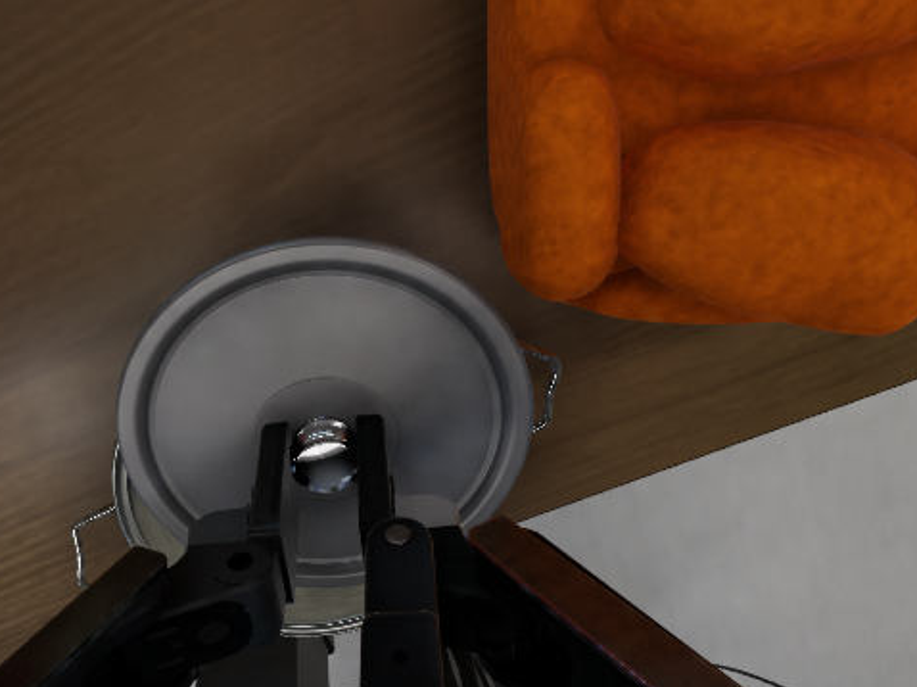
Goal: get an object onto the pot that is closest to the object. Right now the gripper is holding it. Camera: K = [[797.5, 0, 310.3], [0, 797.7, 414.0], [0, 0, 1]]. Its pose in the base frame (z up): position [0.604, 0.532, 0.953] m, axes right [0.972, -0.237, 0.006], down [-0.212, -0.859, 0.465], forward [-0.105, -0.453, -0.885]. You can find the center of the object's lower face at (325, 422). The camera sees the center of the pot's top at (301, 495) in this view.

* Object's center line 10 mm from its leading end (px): (326, 446)
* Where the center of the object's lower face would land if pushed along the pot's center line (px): (324, 408)
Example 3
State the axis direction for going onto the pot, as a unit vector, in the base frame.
[0.00, 0.00, -1.00]
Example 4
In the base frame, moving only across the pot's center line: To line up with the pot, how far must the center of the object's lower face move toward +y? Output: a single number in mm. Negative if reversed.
-23.6
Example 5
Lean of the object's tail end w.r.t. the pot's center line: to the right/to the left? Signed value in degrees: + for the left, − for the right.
-0.4
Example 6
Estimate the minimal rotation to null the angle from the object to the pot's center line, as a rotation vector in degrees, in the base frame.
[-5, 1, 0]
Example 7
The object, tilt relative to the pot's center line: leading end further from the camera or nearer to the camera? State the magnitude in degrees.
5.0° nearer
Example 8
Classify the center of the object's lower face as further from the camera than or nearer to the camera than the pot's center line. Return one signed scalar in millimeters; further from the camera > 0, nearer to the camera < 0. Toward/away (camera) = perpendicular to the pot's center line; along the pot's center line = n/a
-25.7
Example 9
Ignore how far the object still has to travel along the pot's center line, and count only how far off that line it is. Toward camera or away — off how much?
25.7 mm toward the camera.
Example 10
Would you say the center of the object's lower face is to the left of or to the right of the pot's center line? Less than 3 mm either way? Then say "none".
Right
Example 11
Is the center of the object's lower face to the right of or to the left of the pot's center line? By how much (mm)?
6.2 mm right
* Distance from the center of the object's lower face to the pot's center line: 26.4 mm
